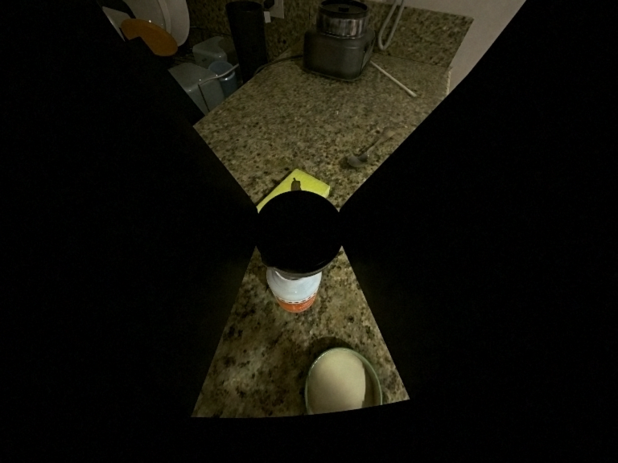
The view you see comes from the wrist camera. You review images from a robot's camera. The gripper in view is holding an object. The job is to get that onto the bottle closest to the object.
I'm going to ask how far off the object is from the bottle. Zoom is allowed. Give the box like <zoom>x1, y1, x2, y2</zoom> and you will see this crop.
<zoom>220, 160, 380, 320</zoom>
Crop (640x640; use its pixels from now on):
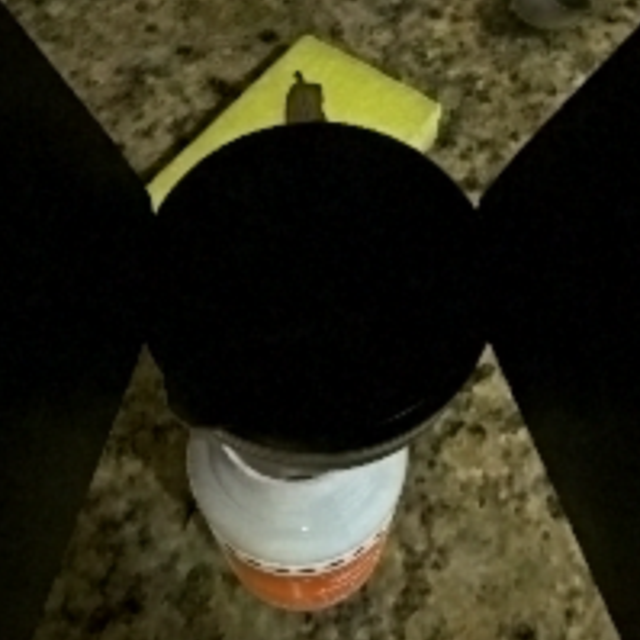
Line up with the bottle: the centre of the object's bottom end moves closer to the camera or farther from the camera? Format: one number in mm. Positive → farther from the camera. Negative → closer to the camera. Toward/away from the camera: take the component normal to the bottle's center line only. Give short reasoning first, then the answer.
Lower end at [318, 312], bottle at [294, 409]
Gap along the axis ≈ 61.4 mm
Pushed straight on, it lands at [320, 459]
Its miss has a component of 52.2 px closer to the camera
Scale that way ≈ 4.85 px/mm
Offset = 52.2 / 4.85 = 10.8 mm
Final answer: +10.8
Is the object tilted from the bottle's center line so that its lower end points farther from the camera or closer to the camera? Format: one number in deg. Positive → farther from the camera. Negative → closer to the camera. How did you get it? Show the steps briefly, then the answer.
Lower end at [318, 312]
10 mm back along its center line: [318, 281]
If it were straight, that would be at [317, 272]
The difference has a component of 8.2 px closer to the camera
At about 7.45 px/mm, that's 8.2 / 7.45 = 1.1 mm
Its top leans asin(1.1 / 10) = 6° that way, so its lower end points farther from the camera
Final answer: +6
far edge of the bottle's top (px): [291, 338]
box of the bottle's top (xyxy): [215, 339, 372, 488]
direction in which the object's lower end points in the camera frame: [-0.05, 0.40, 0.92]
